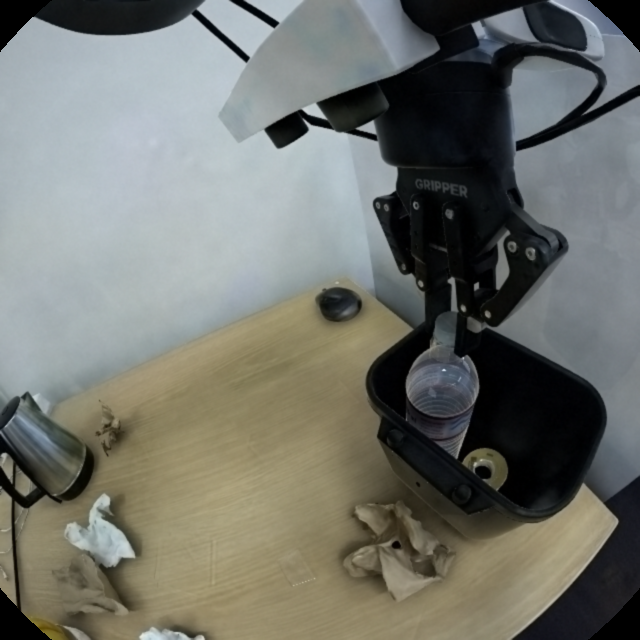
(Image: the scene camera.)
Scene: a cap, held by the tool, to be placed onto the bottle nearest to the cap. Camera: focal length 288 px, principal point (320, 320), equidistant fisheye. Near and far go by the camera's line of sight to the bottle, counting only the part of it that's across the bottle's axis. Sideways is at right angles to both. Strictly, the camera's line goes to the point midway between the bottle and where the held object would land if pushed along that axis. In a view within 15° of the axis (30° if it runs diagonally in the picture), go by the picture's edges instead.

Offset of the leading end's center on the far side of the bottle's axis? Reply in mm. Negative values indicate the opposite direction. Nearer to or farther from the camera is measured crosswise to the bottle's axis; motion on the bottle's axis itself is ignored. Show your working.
Leading end at (452, 334), bottle at (446, 341)
Gap along the axis ≈ 2.9 mm
Pushed straight on, it lands at (452, 337)
Its miss has a component of 4.7 px away from the camera
Scale that way ≈ 0.9 px/mm
Offset = 4.7 / 0.9 = 5.2 mm
Answer: 5.2
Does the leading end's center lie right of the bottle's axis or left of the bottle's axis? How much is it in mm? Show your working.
Leading end at (452, 334), bottle at (446, 341)
Gap along the axis ≈ 2.9 mm
Pushed straight on, it lands at (452, 337)
Its miss has a component of 4.9 px right
Scale that way ≈ 1.32 px/mm
Offset = 4.9 / 1.32 = 3.7 mm
Answer: 3.7 mm right
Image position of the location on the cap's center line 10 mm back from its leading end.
(453, 324)
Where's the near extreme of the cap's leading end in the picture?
(451, 348)
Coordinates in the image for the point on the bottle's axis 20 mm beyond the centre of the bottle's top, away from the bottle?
(448, 320)
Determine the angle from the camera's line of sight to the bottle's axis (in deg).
48
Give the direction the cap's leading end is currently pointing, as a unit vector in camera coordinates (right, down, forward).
[0.21, 0.79, 0.57]
